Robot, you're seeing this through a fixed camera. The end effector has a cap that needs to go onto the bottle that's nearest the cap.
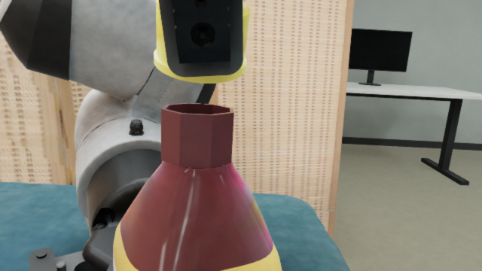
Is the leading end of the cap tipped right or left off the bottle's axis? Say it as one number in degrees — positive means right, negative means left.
-2
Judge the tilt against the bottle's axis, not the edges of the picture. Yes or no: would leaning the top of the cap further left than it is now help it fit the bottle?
yes
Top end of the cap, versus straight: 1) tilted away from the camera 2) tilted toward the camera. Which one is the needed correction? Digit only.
1
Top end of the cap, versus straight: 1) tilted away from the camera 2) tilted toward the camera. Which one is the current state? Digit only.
2
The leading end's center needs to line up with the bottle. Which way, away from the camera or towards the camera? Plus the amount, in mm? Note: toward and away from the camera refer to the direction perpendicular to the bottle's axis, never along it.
Unclear from this view: somewhere between 1 mm towards and 9 mm away. I'd look again from closer, or from another side.
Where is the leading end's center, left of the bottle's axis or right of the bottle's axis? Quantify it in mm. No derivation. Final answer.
0 mm
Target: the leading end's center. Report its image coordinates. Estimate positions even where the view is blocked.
(200, 64)
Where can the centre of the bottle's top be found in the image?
(199, 108)
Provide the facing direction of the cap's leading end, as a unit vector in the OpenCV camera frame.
[-0.12, 0.82, 0.56]
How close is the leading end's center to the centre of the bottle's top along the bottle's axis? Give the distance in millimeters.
16 mm
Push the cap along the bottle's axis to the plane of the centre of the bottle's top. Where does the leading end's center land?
(199, 108)
